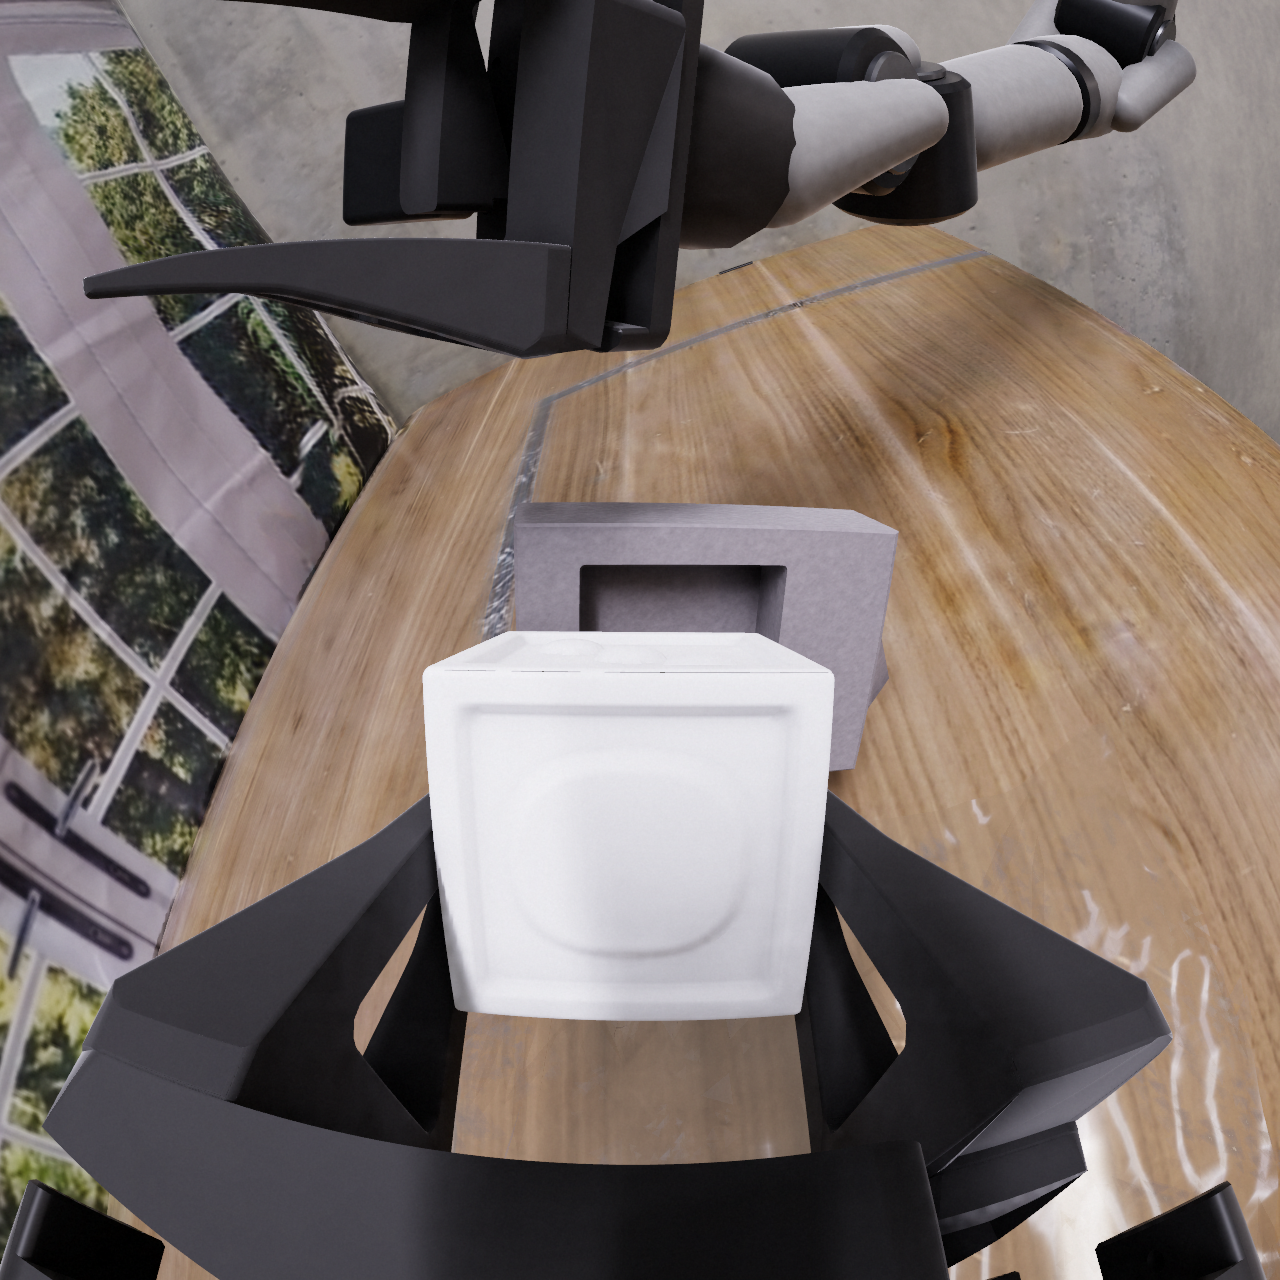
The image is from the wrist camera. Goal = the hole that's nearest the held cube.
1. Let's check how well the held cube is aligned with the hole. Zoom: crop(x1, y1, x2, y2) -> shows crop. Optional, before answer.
crop(180, 470, 840, 1130)
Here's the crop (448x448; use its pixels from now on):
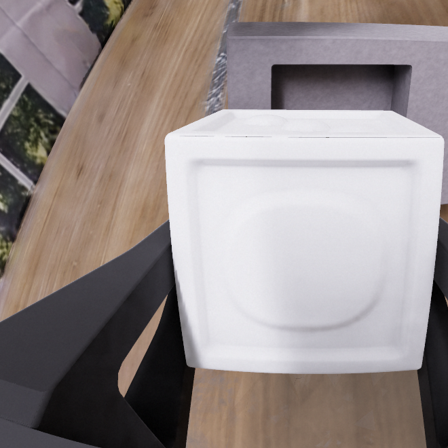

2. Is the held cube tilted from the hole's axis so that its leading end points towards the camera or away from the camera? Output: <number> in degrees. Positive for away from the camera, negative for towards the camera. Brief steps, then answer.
Leading end at (306, 195)
50 mm back along its center line: (303, 264)
If it were straight, that would be at (337, 316)
The difference has a component of 51.5 px towards the camera
At about 3.27 px/mm, that's 51.5 / 3.27 = 15.7 mm
Its rear end leans asin(15.7 / 50) = 18° that way, so its leading end points away from the camera
Final answer: 18

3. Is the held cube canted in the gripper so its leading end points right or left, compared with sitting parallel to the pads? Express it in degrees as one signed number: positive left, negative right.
0

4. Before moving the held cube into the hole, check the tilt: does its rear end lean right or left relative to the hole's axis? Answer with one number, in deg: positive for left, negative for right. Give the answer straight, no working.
2

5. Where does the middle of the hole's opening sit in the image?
(340, 131)

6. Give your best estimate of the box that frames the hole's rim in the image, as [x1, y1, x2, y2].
[271, 64, 412, 193]

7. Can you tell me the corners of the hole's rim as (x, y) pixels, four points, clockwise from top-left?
(271, 64), (412, 64), (396, 186), (271, 193)

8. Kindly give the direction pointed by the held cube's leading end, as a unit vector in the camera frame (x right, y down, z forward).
[0.00, -0.10, 0.99]

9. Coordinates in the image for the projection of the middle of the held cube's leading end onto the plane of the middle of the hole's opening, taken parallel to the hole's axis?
(293, 142)

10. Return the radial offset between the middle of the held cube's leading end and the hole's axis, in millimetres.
18.6
